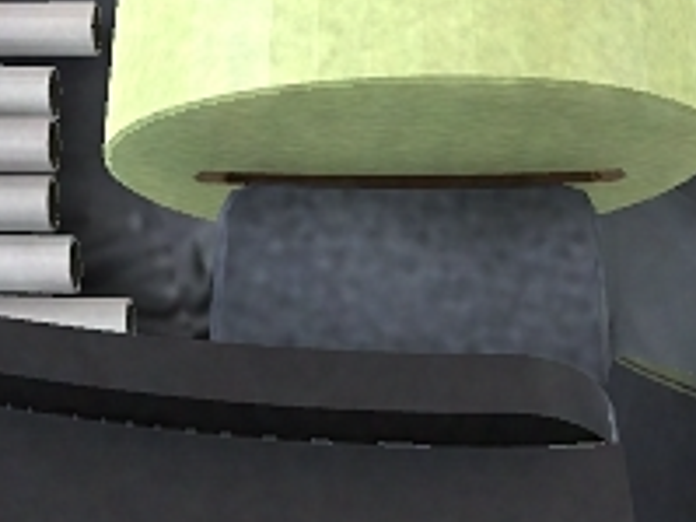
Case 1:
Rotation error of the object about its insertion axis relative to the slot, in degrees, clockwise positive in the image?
-3
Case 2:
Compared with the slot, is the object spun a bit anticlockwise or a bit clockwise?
anticlockwise
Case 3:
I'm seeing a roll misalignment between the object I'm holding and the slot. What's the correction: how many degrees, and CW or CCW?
3° CW
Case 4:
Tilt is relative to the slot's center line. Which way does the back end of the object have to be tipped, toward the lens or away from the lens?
Away from the lens
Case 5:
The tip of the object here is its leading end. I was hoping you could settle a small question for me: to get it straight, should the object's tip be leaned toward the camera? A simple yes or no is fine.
Yes
